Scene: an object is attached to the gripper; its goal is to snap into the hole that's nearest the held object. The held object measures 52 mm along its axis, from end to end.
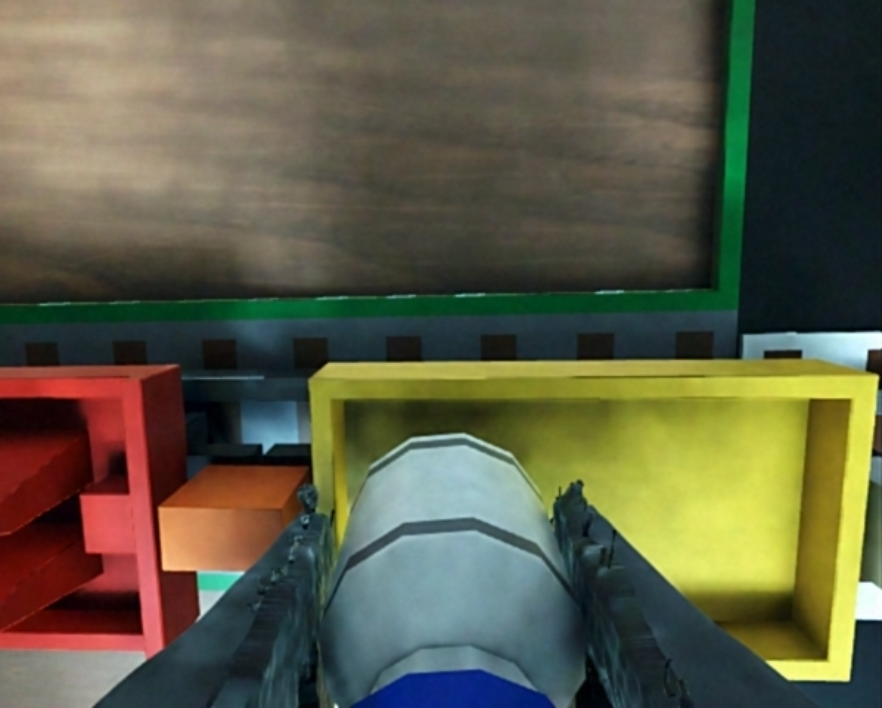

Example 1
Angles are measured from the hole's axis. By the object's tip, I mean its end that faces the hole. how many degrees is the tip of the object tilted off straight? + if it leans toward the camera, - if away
+7°
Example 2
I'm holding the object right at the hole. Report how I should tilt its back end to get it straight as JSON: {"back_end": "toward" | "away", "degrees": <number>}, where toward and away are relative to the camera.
{"back_end": "toward", "degrees": 7}
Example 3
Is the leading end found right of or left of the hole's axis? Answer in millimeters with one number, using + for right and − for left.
-22.2
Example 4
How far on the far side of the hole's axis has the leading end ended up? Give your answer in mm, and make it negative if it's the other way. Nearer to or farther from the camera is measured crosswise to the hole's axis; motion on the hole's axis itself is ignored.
-9.6
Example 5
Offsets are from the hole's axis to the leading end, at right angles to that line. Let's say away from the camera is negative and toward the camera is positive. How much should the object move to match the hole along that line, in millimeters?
-9.6 mm
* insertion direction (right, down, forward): [0.06, -0.15, 0.99]
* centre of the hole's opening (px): (581, 531)
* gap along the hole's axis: 4.8 mm
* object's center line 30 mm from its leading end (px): (451, 651)
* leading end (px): (446, 520)
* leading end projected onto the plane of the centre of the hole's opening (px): (446, 509)
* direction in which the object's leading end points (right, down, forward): [0.04, -0.27, 0.96]
